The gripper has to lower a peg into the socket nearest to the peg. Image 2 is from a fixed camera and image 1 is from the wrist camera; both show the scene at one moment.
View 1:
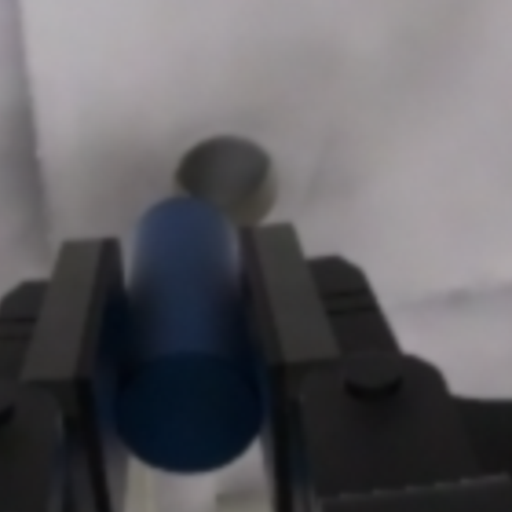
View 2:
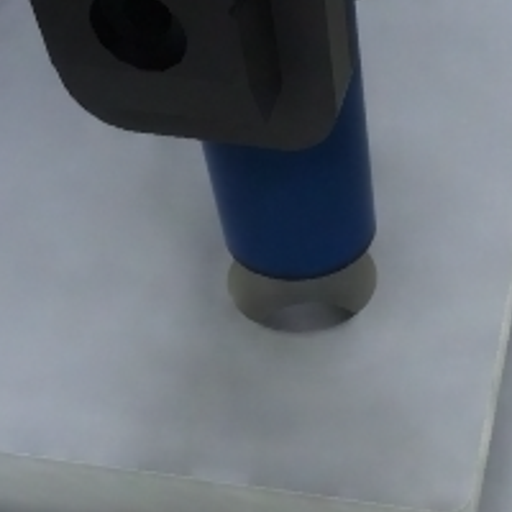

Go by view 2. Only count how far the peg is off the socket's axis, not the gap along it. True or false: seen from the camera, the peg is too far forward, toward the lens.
True

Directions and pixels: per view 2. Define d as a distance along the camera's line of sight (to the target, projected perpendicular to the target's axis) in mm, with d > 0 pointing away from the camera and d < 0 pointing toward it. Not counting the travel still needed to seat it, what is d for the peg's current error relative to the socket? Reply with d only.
-8

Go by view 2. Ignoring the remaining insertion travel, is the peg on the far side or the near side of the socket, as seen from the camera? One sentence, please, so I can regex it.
It is on the near side.
